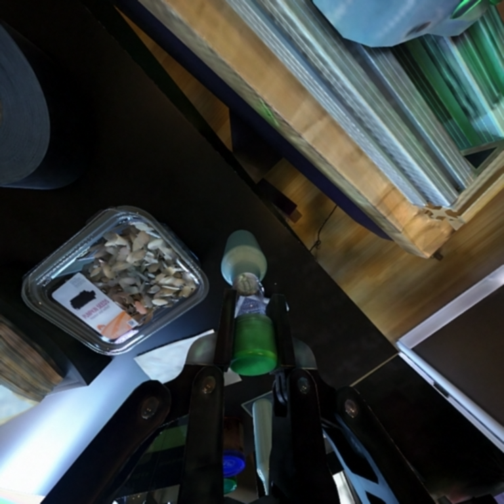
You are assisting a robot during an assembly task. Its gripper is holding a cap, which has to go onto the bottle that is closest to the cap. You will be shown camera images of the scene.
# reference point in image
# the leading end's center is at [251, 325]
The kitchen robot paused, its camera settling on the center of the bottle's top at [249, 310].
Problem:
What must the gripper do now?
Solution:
Swing the cap's back end 4.0° right and 14.2° towards the camera, pivoting on its leading end. Move the cap 5.2 mm towards the camera. Then push it straight on.
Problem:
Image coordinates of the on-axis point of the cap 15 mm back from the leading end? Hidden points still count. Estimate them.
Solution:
[252, 353]
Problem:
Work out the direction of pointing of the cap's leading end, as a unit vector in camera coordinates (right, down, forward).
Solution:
[-0.04, -0.54, 0.84]
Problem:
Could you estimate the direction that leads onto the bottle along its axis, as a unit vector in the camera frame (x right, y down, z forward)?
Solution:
[-0.09, -0.31, 0.95]
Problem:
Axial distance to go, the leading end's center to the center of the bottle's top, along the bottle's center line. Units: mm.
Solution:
7.2 mm
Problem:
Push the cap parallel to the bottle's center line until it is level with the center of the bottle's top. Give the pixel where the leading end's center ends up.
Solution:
[250, 317]
